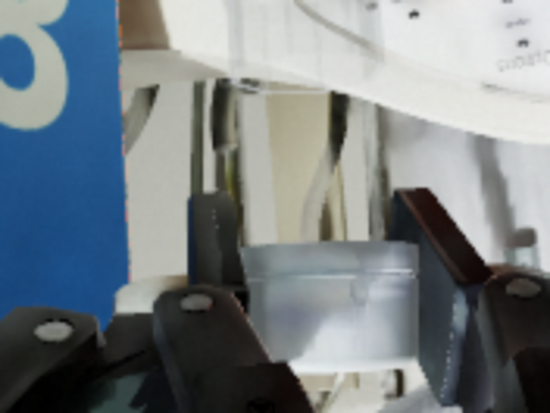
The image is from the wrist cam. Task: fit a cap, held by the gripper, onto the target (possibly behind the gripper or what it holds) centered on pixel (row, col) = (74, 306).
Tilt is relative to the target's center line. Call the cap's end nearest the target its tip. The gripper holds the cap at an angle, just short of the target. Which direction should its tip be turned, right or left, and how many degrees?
Left, 1.6 degrees
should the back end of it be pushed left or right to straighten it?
right
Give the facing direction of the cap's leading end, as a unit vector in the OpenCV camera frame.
[-0.01, -0.99, 0.17]
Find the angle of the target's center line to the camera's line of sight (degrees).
74.3 degrees
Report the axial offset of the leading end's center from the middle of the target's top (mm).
29 mm
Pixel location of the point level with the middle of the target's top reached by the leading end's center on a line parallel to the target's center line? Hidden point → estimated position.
(312, 76)
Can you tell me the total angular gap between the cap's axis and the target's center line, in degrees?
1.9 degrees
